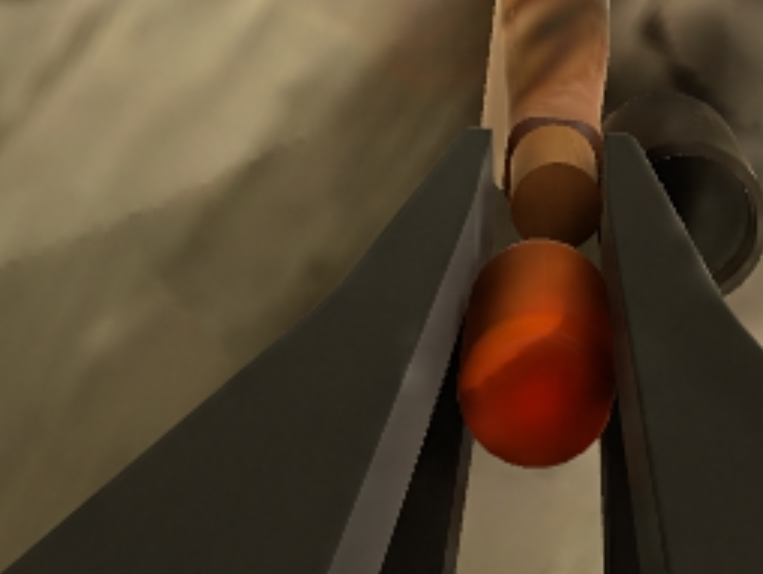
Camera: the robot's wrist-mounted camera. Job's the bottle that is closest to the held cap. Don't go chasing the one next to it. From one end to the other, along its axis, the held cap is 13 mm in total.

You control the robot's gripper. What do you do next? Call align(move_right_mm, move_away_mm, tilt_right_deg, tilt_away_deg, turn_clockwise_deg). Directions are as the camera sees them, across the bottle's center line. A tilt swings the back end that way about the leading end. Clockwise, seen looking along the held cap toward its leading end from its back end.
align(2.2, -2.9, 3, 3, 0)

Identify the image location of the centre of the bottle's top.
(556, 207)

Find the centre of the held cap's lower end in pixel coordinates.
(540, 304)

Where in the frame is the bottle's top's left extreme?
(509, 211)

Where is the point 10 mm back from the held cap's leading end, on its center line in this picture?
(536, 371)

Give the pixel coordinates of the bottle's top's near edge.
(554, 162)

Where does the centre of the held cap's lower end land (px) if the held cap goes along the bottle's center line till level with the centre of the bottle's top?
(537, 237)

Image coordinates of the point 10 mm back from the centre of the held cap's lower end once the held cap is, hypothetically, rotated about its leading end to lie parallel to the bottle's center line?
(543, 378)

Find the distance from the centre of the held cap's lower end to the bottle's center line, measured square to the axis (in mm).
4 mm
